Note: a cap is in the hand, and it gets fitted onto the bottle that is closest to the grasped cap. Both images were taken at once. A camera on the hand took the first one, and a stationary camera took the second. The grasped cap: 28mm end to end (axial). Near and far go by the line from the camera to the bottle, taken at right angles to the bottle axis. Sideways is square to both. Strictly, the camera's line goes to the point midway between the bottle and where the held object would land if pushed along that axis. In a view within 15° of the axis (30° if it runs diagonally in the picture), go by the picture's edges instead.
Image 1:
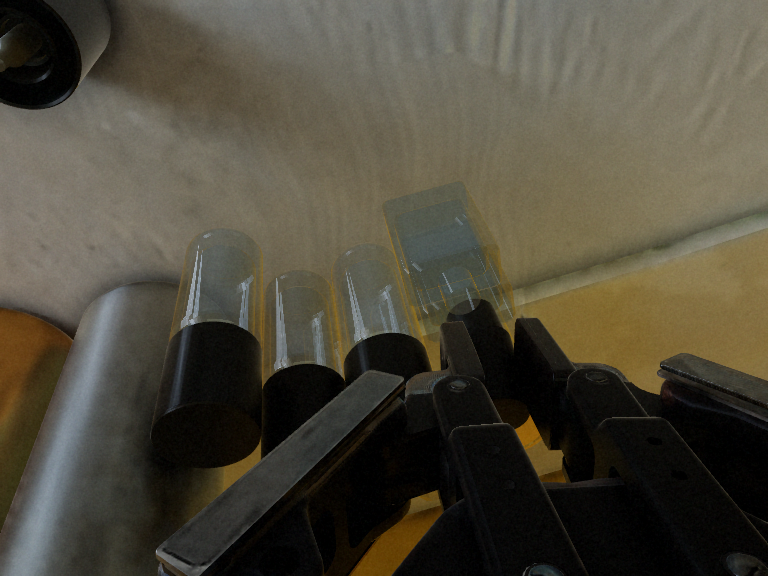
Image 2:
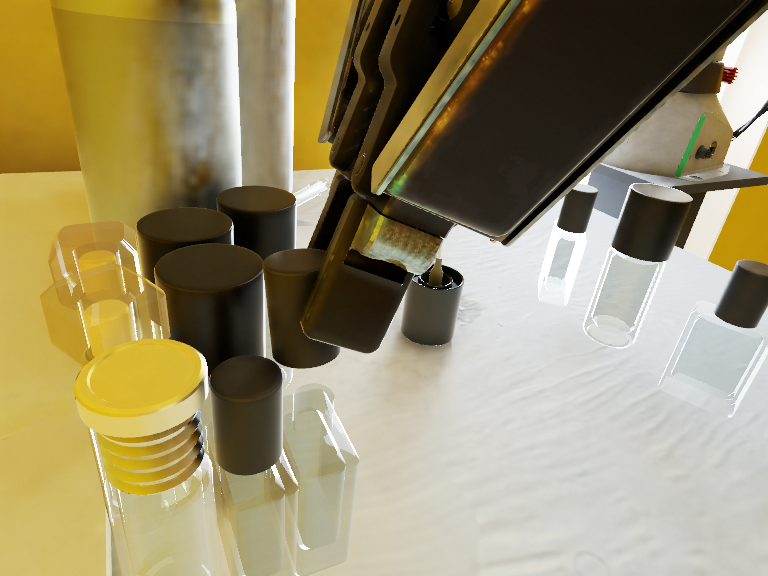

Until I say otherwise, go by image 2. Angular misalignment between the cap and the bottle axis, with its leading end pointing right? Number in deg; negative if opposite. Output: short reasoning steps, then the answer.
Leading end at [306, 350]
20 mm back along its center line: [301, 285]
If it were straight, that would be at [308, 288]
The difference has a component of 7.3 px left
At about 3.79 px/mm, that's 7.3 / 3.79 = 1.9 mm
Its rear end leans asin(1.9 / 20) = 5° that way, so its leading end points right
=> 5
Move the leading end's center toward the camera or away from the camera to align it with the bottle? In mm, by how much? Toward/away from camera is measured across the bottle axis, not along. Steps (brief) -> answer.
Image 2: leading end at [306, 350], bottle at [313, 396]
Image 1: leading end at [481, 344], bottle at [463, 301]
Let g be the gap along the axis, d the offset away from image 2's camera, and s the offset to the right in image 2
s ≈ -2.6 mm
In image 2 it looks 12.8 mm out along the axis: 0.75 g + 0.66 d + 0.01 s = 12.8
In image 1 it looks 15.0 mm out along the axis: 0.69 g - 0.34 d - 0.63 s = 15.0
Solving: g = 18.6 mm, d = -1.6 mm
=> away, 1.6 mm
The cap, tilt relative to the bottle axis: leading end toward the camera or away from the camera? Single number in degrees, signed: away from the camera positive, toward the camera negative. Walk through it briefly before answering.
If it were straight, the cap would be seen about 54° from end-on
It's seen about 60° from end-on
Its rear end leans 60 - 54 = 6° away from the camera, so its leading end points toward the camera
=> -6
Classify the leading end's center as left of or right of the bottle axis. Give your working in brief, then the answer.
Leading end at [306, 350], bottle at [313, 396]
Gap along the axis ≈ 18.5 mm
Pushed straight on, it lands at [305, 400]
Its miss has a component of 8.6 px left
Scale that way ≈ 3.33 px/mm
Offset = 8.6 / 3.33 = 2.6 mm
=> left
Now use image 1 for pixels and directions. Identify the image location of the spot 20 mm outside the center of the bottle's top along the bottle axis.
[479, 342]
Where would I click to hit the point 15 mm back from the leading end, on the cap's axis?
[489, 382]
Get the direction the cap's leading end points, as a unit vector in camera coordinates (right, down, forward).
[-0.05, -0.70, 0.72]
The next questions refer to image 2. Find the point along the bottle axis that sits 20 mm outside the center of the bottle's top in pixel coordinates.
[316, 342]
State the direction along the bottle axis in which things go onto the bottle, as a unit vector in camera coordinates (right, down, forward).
[-0.10, 0.87, 0.48]
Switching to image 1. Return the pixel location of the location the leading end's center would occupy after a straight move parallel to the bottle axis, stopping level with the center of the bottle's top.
[465, 306]
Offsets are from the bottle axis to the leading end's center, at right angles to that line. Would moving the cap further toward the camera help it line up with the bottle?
Yes
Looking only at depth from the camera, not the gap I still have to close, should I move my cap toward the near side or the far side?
Toward the near side.
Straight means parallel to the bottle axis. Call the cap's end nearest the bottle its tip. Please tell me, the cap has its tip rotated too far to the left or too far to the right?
Too far to the right.
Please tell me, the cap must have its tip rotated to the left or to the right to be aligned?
To the left.
